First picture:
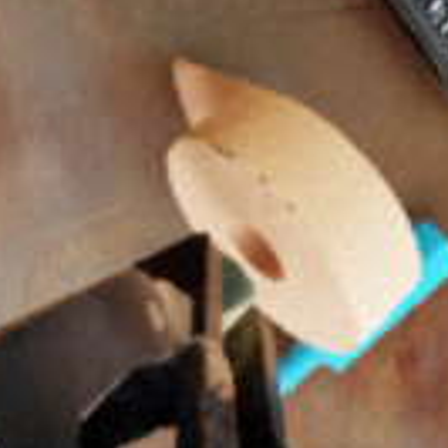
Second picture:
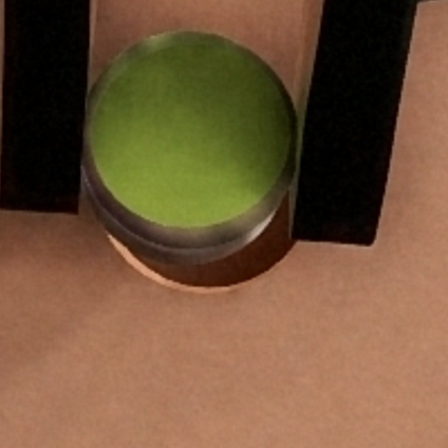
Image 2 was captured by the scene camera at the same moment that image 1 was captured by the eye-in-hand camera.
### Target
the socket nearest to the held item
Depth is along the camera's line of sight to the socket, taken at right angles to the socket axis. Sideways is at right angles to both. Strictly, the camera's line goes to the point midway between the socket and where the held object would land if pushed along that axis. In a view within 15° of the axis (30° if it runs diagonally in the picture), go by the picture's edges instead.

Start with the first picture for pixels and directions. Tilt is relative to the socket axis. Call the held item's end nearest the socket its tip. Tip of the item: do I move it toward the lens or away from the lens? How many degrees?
Toward the lens, 4°
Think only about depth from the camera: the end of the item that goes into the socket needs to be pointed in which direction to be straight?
Toward the camera
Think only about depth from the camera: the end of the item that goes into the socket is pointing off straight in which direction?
Away from the camera
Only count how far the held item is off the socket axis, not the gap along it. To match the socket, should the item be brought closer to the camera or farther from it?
Farther
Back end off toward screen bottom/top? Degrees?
Toward screen bottom, 6°
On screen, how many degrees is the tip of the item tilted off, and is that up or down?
6°, up
